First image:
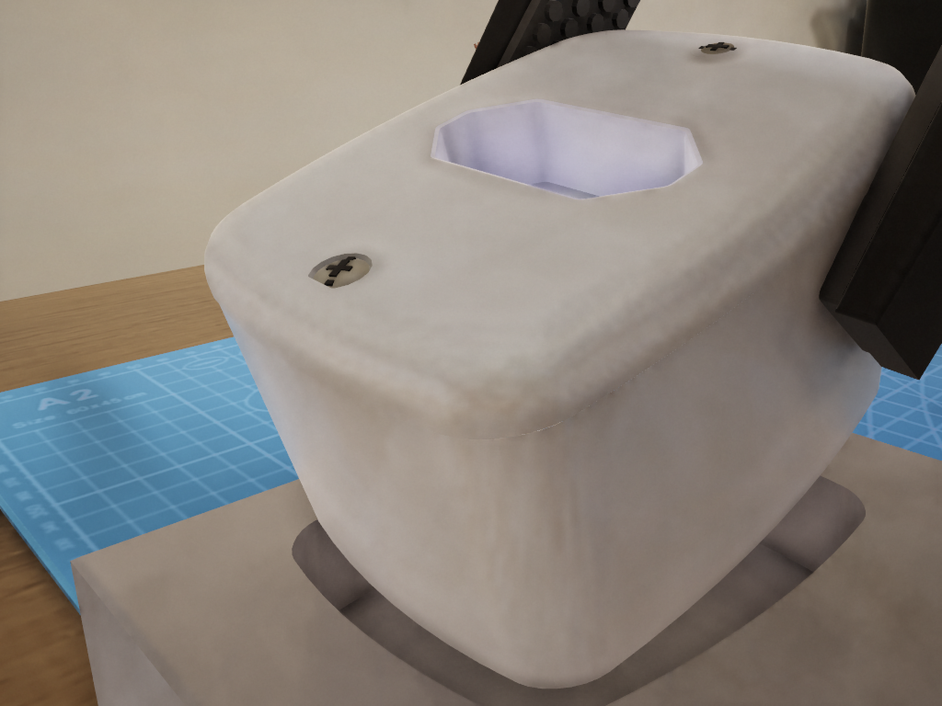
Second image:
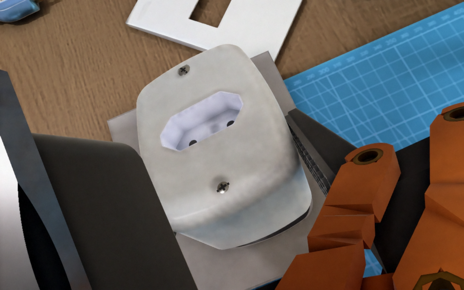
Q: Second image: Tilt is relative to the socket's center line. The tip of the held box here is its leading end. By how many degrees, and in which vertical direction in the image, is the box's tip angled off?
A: 14° down

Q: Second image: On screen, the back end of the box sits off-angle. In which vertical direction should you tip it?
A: Down

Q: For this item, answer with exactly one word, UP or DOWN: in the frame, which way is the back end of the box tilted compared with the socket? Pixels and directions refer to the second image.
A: UP

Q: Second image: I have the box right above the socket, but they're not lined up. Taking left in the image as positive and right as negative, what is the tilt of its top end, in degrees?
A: 13°

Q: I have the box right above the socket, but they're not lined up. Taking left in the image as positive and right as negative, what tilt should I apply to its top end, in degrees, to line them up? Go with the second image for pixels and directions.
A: -13°

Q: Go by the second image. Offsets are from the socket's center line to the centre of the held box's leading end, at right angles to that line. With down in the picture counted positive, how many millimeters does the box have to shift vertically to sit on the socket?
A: -2 mm

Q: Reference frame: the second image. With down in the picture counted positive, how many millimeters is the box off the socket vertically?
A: 2 mm

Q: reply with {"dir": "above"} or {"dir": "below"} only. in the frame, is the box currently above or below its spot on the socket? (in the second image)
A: {"dir": "below"}
